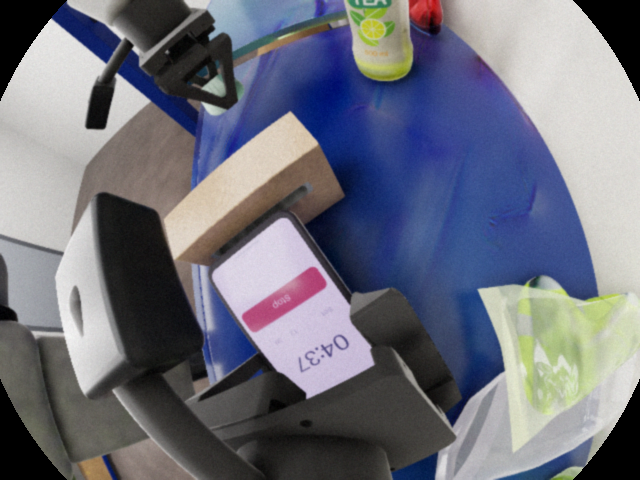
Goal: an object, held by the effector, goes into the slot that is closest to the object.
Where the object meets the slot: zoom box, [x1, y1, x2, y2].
[80, 130, 430, 480]
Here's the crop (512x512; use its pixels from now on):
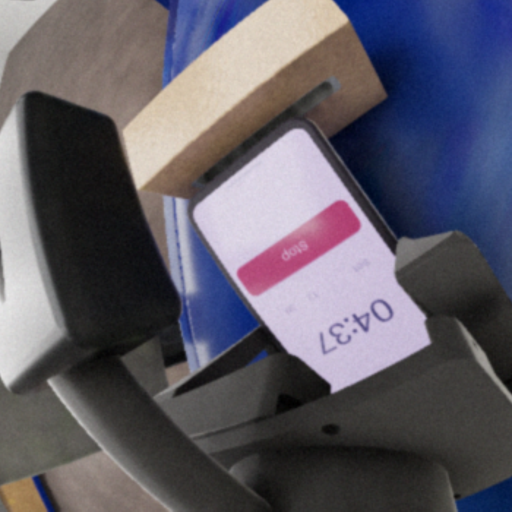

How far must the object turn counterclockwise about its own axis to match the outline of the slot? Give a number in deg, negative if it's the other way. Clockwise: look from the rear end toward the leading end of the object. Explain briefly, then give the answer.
Across its leading end, its midline runs from (189, 200) to (295, 114)
Matched to the slot, that would run from (189, 200) to (295, 114)
So it's rolled about 0°
Answer: 0

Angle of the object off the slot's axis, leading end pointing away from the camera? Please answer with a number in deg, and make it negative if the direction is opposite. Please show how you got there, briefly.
If it were straight, the object would be seen about 62° from end-on
It's seen about 75° from end-on
Its rear end leans 75 - 62 = 13° farther from the camera, so its leading end points closer to the camera
Answer: -13

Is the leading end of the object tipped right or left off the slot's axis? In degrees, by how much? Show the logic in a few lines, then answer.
Leading end at (237, 160)
50 mm back along its center line: (298, 250)
If it were straight, that would be at (285, 256)
The difference has a component of 13.2 px right
At about 2.29 px/mm, that's 13.2 / 2.29 = 5.8 mm
Its rear end leans asin(5.8 / 50) = 7° that way, so its leading end points left
Answer: 7 degrees left

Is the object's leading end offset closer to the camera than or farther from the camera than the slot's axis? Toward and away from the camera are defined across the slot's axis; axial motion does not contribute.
closer
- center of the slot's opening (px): (262, 136)
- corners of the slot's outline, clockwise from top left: (194, 181), (326, 79), (336, 90), (209, 185)
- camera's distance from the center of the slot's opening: 17.1 cm
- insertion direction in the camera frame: [-0.50, -0.80, 0.33]
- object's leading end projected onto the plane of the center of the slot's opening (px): (232, 148)
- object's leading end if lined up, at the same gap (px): (267, 147)
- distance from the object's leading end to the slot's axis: 15.3 mm
